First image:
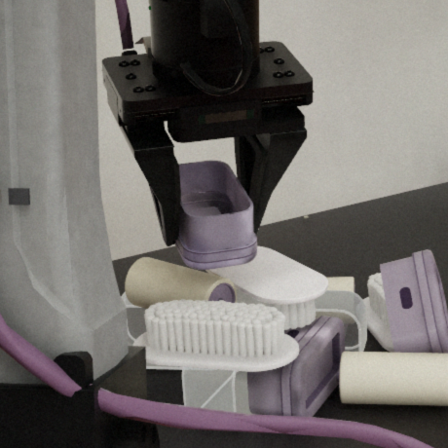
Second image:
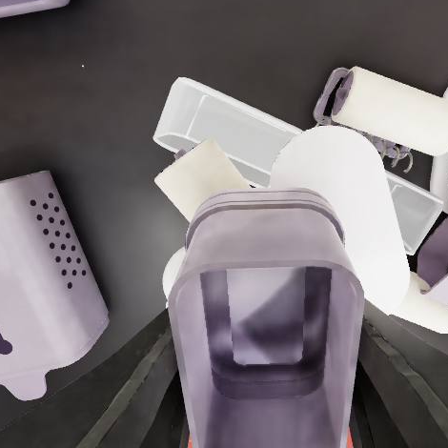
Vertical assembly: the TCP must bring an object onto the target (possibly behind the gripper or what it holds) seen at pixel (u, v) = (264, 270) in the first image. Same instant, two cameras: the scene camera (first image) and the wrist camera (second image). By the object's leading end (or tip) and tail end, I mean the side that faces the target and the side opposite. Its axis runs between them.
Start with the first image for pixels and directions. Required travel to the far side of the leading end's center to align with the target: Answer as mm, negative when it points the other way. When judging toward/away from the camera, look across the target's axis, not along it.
12.6
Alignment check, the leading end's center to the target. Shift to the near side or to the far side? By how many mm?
12.6 mm to the far side
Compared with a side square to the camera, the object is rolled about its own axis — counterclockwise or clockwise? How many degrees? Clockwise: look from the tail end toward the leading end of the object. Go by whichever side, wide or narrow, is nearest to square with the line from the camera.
14 degrees counterclockwise
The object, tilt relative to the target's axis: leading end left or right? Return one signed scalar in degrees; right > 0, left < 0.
-2
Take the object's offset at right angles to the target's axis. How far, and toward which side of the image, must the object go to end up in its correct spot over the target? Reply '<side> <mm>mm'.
right 30.7mm
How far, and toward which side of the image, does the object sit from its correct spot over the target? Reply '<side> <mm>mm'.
left 30.7mm
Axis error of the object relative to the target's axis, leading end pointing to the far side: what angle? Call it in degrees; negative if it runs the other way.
7
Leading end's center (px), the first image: (209, 238)
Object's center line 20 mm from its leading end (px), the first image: (208, 207)
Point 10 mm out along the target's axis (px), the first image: (263, 254)
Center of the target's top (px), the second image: (343, 235)
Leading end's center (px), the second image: (266, 287)
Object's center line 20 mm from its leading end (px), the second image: (267, 342)
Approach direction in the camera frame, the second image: [-0.02, -0.22, 0.97]
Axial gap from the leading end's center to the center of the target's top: 27.0 mm
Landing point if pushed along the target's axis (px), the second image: (266, 248)
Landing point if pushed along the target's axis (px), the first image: (212, 282)
